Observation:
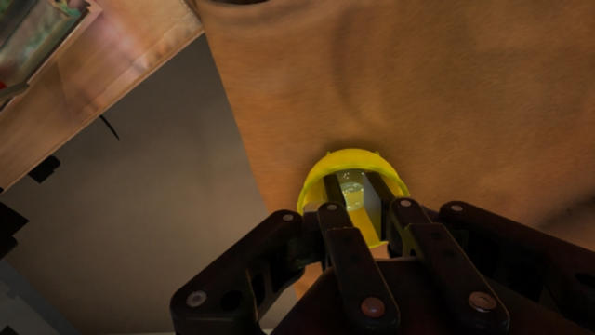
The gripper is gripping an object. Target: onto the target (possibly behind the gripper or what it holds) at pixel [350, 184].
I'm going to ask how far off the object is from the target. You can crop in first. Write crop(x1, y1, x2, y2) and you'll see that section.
crop(290, 150, 390, 250)
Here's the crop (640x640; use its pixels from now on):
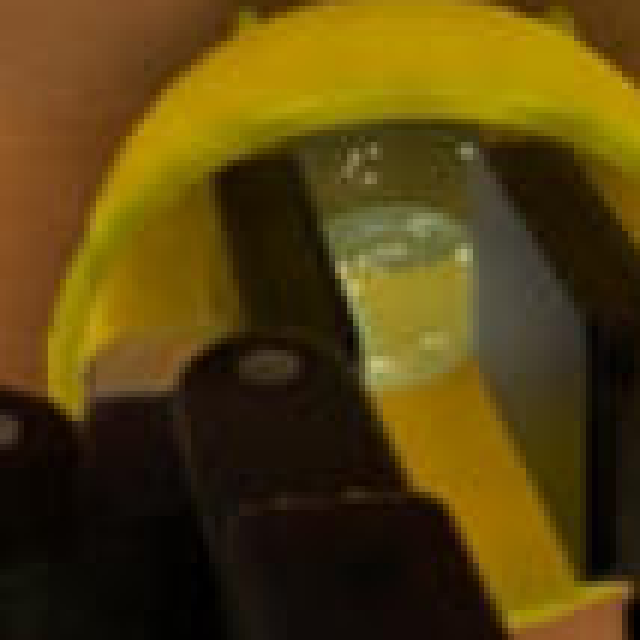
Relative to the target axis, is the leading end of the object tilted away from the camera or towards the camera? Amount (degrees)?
5° towards
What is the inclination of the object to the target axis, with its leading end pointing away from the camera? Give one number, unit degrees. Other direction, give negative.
-5
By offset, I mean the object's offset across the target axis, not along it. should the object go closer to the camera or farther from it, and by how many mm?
closer to the camera, 2.7 mm
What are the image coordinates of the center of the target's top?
[387, 219]
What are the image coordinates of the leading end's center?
[376, 280]
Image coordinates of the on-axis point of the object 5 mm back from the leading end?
[387, 318]
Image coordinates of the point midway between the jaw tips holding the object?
[383, 249]
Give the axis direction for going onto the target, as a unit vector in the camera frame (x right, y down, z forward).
[0.08, -0.53, 0.84]
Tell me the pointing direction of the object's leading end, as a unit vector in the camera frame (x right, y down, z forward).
[-0.05, -0.59, 0.80]
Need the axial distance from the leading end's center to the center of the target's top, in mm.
5.6
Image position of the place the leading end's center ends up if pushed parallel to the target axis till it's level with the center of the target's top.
[373, 244]
